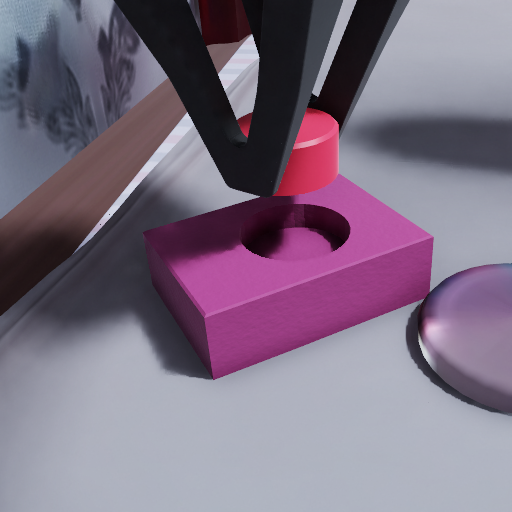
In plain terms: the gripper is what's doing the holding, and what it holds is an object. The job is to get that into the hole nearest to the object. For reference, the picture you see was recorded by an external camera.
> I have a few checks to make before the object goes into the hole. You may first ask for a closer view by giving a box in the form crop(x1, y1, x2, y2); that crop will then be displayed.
crop(160, 80, 410, 330)
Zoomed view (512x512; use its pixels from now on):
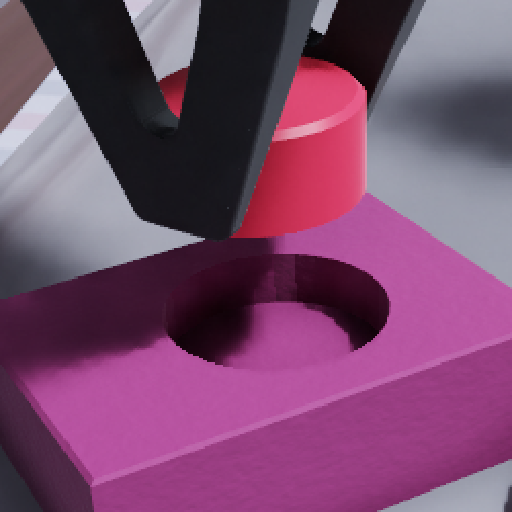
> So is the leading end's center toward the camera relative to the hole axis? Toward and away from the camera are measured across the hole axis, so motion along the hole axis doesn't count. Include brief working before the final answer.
Leading end at [256, 187], hole at [275, 307]
Gap along the axis ≈ 15.9 mm
Pushed straight in, it lands at [262, 288]
Its miss has a component of 20.6 px away from the camera
Scale that way ≈ 3.52 px/mm
Offset = 20.6 / 3.52 = 5.9 mm
Answer: no
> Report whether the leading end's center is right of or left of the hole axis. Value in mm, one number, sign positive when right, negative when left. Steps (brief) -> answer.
Leading end at [256, 187], hole at [275, 307]
Gap along the axis ≈ 15.9 mm
Pushed straight in, it lands at [262, 288]
Its miss has a component of 11.7 px left
Scale that way ≈ 7.05 px/mm
Offset = 11.7 / 7.05 = 1.7 mm
Answer: -1.7
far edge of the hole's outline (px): [271, 253]
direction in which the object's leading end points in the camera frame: [0.07, 0.84, 0.53]
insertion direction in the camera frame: [0.08, 0.84, 0.54]
